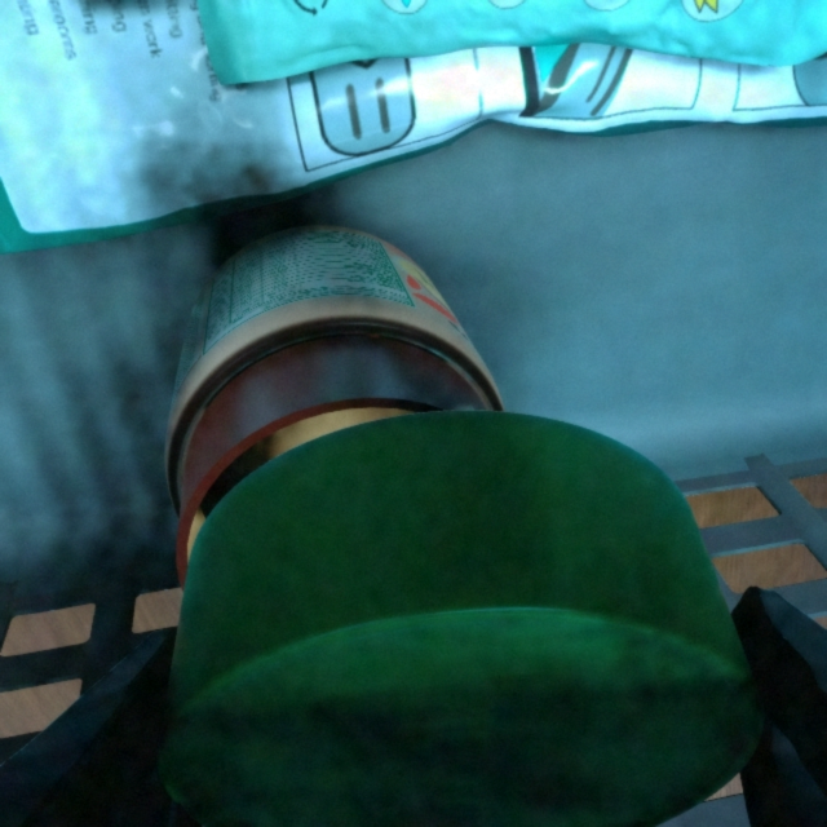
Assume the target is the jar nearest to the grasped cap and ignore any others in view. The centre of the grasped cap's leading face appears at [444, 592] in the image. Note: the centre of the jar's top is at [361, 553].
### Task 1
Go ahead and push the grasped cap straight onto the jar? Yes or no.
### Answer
No. Tilt the grasped cap's rear end 10 degrees to the right and 11 degrees nearer to the camera, pivoting on its leading end. Shift the grasped cap 10.6 mm to the left and 10.5 mm further from the camera. Then push it straight on.
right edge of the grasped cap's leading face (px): [697, 561]
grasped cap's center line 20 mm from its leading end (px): [458, 740]
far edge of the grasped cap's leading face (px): [473, 706]
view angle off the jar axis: 41 degrees
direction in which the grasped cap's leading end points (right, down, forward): [-0.05, -0.68, 0.73]
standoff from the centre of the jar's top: 24.1 mm
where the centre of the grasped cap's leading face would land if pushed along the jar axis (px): [411, 487]
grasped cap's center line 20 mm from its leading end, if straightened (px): [484, 716]
